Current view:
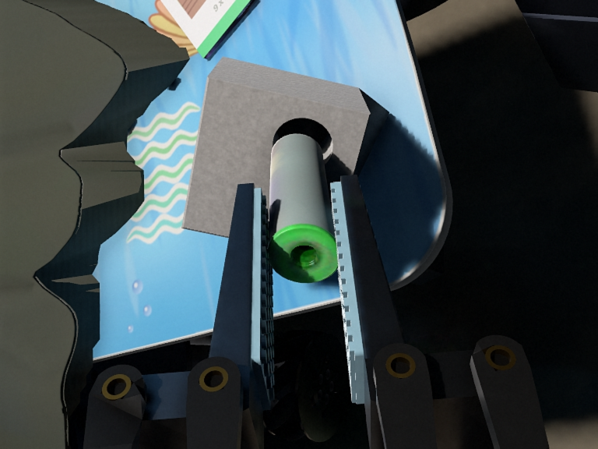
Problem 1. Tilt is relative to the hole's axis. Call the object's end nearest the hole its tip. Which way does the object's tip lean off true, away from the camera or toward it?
Toward
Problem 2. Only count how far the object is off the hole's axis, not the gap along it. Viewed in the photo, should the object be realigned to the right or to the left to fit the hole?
Right
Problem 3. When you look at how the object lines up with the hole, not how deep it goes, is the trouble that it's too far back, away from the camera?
Yes
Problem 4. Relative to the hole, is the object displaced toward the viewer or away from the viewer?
Away from the viewer
